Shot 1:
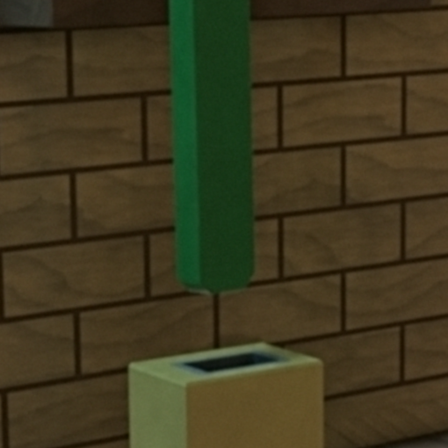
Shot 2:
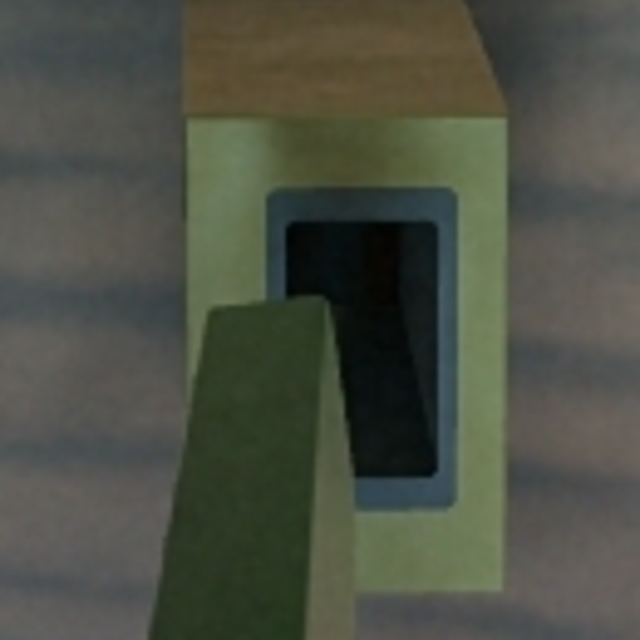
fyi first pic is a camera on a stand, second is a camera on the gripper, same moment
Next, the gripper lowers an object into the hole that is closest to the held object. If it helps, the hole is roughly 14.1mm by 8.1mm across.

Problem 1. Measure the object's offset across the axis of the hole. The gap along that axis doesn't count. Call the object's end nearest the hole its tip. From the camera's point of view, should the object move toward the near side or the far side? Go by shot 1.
Toward the near side.

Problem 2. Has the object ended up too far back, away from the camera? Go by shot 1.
Yes

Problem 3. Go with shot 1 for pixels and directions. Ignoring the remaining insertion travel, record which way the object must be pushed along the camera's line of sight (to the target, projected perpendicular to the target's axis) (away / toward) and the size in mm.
Toward, 3.9 mm

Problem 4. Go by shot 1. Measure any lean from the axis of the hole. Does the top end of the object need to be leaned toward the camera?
Yes

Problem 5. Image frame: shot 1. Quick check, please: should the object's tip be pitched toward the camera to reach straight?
No

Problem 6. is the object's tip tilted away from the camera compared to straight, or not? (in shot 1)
no

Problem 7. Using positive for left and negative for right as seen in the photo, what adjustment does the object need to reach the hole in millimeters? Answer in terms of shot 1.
-2.2 mm

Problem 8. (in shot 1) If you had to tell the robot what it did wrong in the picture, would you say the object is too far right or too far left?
I'd say it's too far left.
